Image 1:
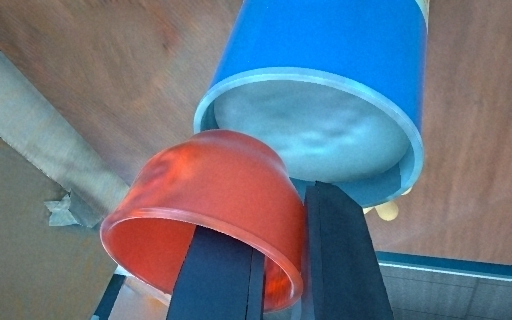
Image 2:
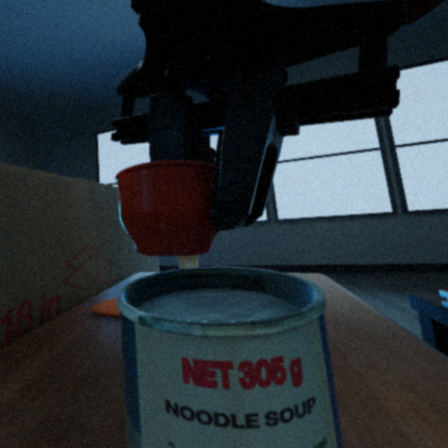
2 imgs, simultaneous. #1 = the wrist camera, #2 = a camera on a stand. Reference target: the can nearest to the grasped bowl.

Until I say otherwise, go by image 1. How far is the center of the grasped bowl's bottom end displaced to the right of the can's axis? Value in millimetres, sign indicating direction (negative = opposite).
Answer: -17.0
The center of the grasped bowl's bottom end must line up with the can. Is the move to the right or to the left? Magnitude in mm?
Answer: Right, 17.0 mm
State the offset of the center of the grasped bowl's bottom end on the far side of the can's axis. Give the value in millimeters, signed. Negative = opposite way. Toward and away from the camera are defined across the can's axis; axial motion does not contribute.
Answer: -2.2
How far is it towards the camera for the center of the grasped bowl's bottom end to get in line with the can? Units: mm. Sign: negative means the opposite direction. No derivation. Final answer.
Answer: -2.2
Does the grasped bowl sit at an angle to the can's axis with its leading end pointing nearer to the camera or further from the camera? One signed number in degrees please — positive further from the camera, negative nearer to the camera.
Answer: 6
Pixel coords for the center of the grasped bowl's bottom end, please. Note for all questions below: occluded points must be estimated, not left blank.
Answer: [236, 162]
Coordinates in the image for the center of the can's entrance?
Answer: [302, 155]
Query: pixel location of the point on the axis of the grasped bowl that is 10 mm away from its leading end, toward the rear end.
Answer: [225, 192]
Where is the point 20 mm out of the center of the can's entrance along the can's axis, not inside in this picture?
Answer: [287, 219]
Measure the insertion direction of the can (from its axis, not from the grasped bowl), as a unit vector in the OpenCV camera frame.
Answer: [0.24, -0.82, 0.52]
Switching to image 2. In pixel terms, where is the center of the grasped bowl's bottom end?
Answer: [173, 254]
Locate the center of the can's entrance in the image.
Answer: [211, 284]
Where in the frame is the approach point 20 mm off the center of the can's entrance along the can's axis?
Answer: [205, 225]
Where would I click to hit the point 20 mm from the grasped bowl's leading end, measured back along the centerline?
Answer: [171, 205]
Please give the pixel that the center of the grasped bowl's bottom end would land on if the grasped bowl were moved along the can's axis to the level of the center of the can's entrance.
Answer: [175, 278]
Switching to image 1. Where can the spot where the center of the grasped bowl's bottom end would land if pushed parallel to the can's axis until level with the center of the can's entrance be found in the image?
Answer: [244, 135]
